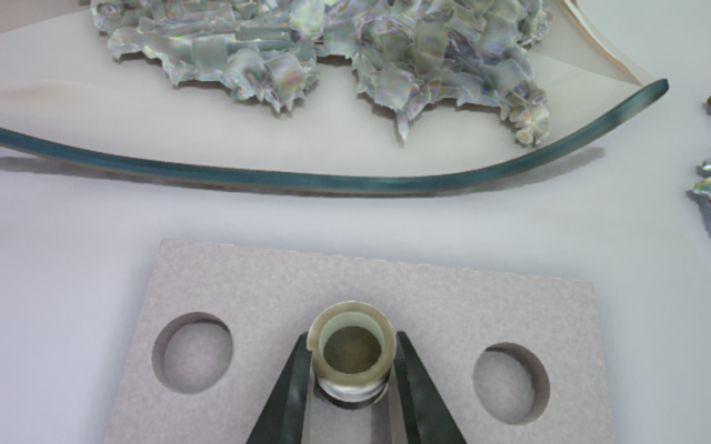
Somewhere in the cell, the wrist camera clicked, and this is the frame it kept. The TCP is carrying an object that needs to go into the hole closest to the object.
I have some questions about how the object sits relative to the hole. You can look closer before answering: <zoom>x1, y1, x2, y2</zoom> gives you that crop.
<zoom>270, 280, 410, 420</zoom>
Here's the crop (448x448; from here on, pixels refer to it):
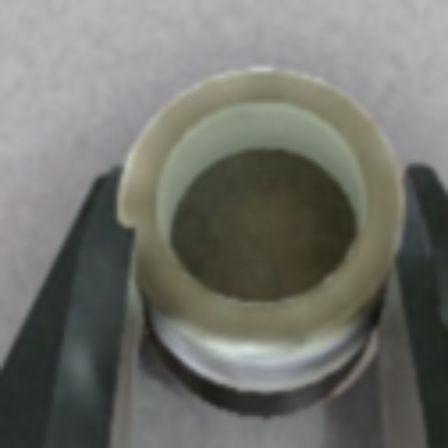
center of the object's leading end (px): (266, 268)
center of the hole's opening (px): (266, 279)
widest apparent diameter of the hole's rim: 267 px
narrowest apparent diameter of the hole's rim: 252 px
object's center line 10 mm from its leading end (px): (261, 209)
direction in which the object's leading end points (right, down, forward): [0.02, 0.57, 0.82]
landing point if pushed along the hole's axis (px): (262, 275)

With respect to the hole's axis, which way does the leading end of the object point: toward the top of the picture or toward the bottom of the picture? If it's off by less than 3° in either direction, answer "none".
down

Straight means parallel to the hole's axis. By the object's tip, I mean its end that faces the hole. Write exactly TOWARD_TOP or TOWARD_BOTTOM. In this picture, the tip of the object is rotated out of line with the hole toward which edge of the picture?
TOWARD_BOTTOM

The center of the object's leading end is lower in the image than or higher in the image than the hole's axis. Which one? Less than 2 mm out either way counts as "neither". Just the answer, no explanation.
neither

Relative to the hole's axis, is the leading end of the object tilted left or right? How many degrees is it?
right, 5°

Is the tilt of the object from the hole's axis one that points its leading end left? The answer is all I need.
no

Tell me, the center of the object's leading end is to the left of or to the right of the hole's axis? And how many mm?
0 mm
